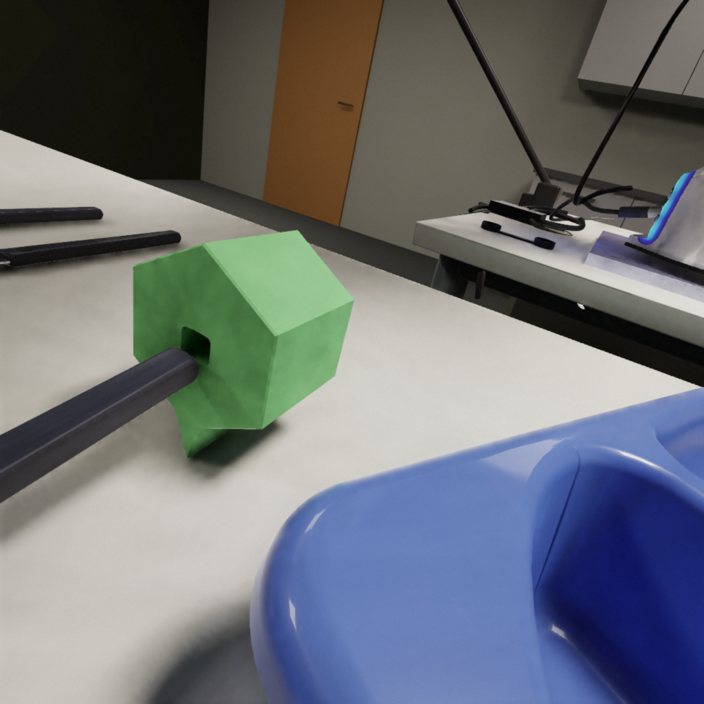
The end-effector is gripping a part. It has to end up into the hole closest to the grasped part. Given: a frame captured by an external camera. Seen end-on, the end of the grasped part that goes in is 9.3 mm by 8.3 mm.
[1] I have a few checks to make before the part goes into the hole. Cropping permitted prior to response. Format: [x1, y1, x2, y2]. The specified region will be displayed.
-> [110, 300, 270, 460]
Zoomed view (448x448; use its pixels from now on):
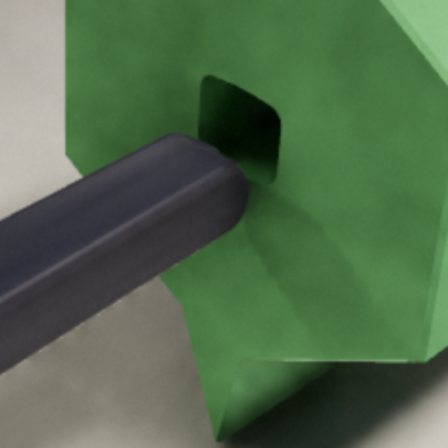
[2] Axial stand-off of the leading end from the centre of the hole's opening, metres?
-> 0.0019 m
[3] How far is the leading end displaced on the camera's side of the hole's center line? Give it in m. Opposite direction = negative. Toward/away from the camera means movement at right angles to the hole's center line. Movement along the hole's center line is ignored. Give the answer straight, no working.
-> -0.0022
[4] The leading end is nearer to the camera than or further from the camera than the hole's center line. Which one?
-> further
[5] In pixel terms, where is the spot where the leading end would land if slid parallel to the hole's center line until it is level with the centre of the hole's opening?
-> [236, 162]
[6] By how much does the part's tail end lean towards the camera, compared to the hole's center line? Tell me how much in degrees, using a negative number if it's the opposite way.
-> -5.0
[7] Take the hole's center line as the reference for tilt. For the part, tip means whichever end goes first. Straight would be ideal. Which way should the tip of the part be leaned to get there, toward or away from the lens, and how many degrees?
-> Away from the lens, 5.0°
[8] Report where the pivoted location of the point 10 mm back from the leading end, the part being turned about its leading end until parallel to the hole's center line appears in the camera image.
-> [132, 207]
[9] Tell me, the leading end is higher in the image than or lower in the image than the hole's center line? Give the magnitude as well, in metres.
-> 0.0027 m lower
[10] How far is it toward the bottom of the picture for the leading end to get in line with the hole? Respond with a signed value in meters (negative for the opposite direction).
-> -0.0027
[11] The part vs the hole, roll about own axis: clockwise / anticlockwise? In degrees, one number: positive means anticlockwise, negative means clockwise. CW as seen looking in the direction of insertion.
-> 0.7
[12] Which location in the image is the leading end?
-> [221, 169]
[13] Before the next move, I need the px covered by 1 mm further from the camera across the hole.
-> 6.9
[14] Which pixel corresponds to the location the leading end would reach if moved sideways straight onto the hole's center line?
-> [222, 137]
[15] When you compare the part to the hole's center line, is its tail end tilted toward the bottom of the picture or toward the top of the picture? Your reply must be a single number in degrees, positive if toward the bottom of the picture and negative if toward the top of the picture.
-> 6.3
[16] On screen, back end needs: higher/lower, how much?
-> Higher, 6.3°
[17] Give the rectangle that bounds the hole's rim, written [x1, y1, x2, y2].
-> [198, 76, 280, 185]
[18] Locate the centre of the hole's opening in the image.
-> [238, 131]
